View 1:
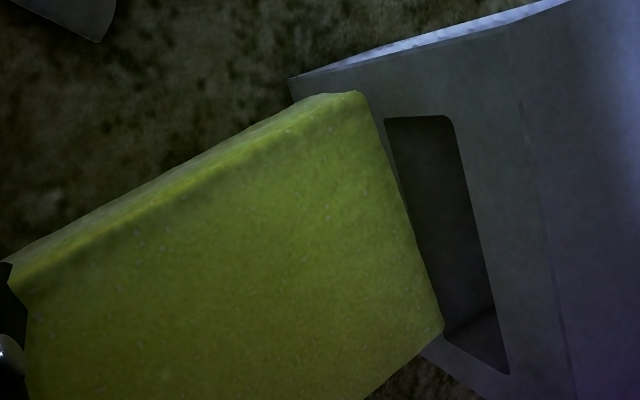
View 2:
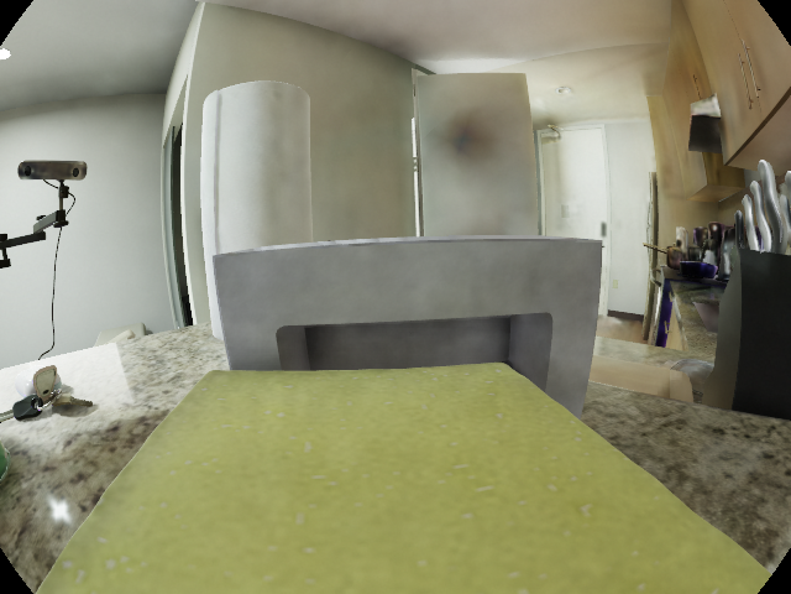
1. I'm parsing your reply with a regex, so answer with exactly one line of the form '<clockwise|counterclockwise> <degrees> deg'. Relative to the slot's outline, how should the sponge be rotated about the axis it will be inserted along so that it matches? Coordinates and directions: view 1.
counterclockwise 3 deg
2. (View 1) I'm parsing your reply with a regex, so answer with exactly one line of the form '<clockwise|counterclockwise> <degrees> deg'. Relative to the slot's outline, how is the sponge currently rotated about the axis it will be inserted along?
clockwise 3 deg
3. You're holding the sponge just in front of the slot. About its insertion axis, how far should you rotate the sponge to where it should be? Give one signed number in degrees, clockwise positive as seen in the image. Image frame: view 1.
-3°
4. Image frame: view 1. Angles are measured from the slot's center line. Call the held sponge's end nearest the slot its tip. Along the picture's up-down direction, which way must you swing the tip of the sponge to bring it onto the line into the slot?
Downward
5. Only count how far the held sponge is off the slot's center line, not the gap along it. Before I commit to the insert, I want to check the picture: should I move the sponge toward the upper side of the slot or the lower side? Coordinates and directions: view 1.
Move it toward the lower side in the picture.
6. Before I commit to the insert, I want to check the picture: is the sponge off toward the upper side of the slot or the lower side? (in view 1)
It's off toward the upper side in the picture.
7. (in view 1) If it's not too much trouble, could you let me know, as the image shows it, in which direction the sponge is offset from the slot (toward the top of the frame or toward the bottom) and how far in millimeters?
Toward the top of the frame, 15.7 mm
